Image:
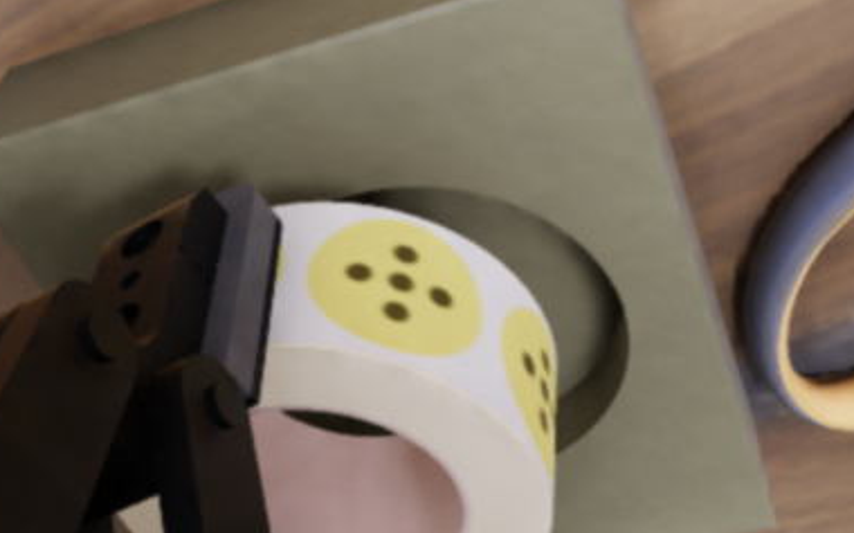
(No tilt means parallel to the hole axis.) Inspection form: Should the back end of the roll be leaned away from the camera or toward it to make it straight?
The back end should be leaned 4° toward the camera.

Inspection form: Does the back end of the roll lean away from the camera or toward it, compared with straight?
The back end leans 4° away from the camera.

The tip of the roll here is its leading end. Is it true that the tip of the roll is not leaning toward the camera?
No

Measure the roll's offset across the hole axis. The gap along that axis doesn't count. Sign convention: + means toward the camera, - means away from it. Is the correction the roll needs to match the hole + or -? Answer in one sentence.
The correction is -.

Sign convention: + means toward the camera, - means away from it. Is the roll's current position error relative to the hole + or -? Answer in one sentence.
The error is +.

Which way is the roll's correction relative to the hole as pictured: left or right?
Right
